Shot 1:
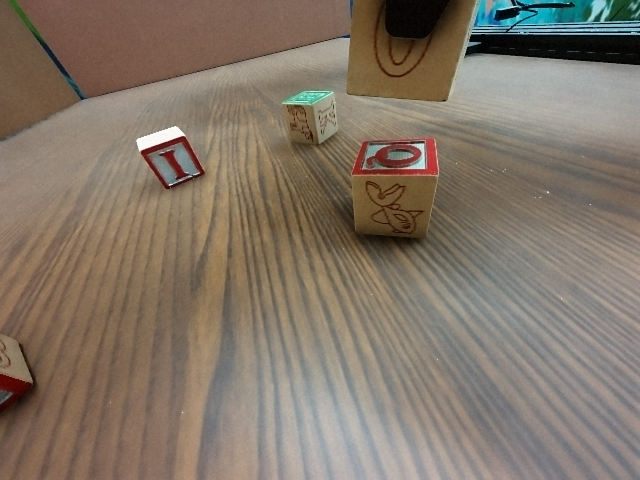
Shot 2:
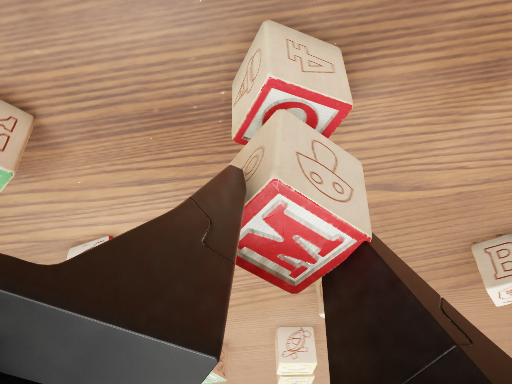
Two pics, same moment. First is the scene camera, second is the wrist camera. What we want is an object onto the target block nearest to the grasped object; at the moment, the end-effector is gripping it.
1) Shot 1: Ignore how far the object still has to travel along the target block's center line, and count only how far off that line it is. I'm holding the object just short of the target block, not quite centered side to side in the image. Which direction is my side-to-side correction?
Leftward.

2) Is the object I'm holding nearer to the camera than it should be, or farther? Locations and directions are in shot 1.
It's farther than it should be.

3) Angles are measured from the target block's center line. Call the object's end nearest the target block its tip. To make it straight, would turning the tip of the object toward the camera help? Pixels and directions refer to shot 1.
No

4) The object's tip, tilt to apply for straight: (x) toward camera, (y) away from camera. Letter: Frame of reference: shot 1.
y

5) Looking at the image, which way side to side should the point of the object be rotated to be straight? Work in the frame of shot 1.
Right
